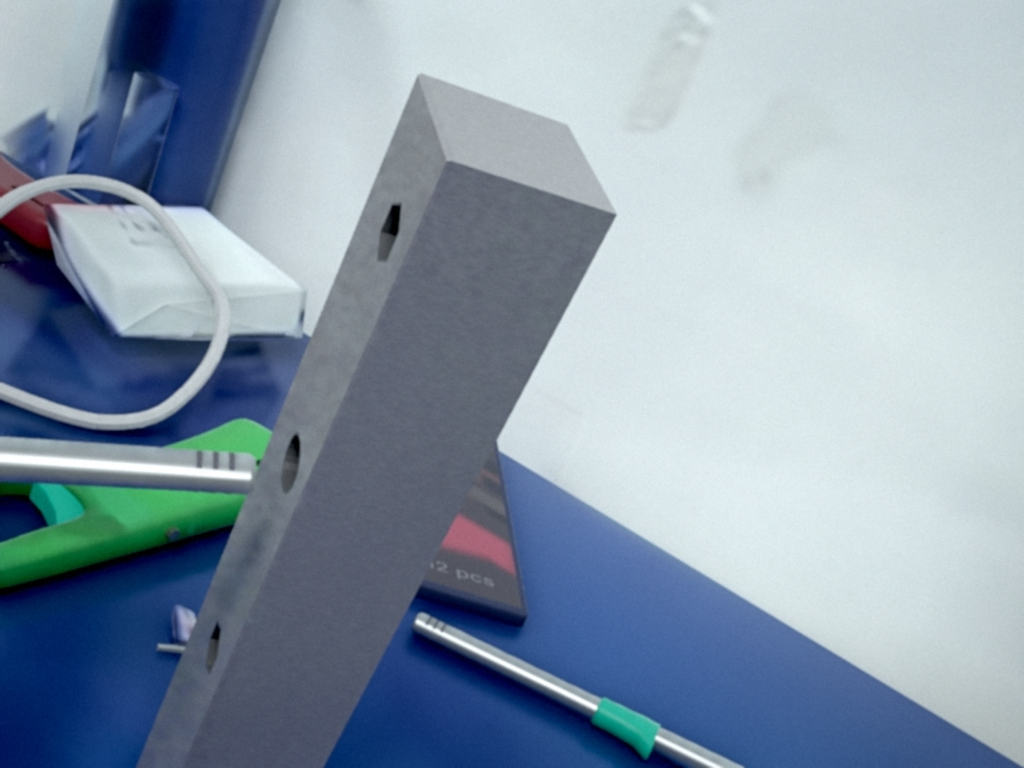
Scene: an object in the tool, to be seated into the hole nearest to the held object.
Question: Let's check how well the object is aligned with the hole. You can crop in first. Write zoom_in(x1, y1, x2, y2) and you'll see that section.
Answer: zoom_in(50, 350, 360, 660)
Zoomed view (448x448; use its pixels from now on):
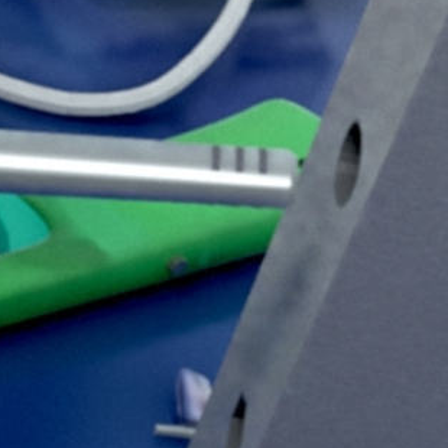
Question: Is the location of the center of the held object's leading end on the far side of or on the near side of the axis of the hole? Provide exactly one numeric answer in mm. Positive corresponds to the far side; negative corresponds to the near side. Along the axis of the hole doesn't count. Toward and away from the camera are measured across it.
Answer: -1.6
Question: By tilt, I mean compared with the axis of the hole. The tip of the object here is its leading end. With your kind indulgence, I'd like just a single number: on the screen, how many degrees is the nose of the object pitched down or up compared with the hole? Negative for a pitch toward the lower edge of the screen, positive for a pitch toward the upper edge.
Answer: +9°
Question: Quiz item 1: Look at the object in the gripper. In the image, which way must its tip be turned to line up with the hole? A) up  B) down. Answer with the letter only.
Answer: B
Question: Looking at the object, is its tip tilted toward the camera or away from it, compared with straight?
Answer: toward
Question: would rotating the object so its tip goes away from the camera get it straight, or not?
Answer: yes
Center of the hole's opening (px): (348, 164)
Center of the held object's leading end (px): (295, 181)
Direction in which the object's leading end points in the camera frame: [0.94, 0.07, 0.35]
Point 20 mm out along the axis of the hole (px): (180, 130)
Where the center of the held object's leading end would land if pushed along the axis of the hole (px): (346, 190)
